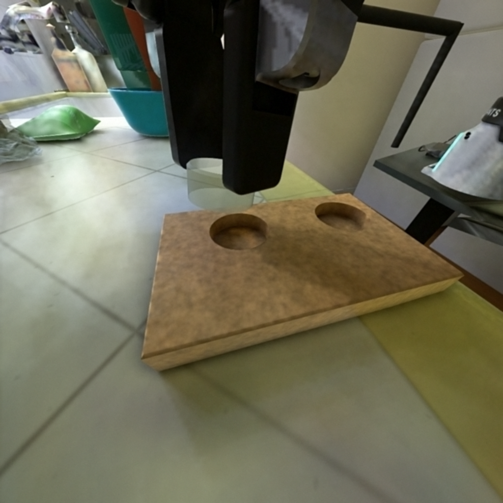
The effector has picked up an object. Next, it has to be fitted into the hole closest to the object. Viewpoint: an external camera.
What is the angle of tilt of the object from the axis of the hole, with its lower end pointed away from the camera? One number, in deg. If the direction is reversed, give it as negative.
-7
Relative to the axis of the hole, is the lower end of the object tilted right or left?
left
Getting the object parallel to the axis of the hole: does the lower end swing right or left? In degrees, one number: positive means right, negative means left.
9
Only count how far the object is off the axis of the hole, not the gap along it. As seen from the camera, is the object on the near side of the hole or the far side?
far
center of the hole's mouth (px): [239, 229]
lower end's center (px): [221, 198]
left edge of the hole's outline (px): [209, 231]
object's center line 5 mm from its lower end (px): [222, 187]
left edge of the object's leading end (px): [188, 195]
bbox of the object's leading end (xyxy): [188, 188, 252, 212]
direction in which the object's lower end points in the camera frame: [-0.16, 0.79, 0.59]
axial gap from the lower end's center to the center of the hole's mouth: 13 mm
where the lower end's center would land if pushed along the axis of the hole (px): [224, 224]
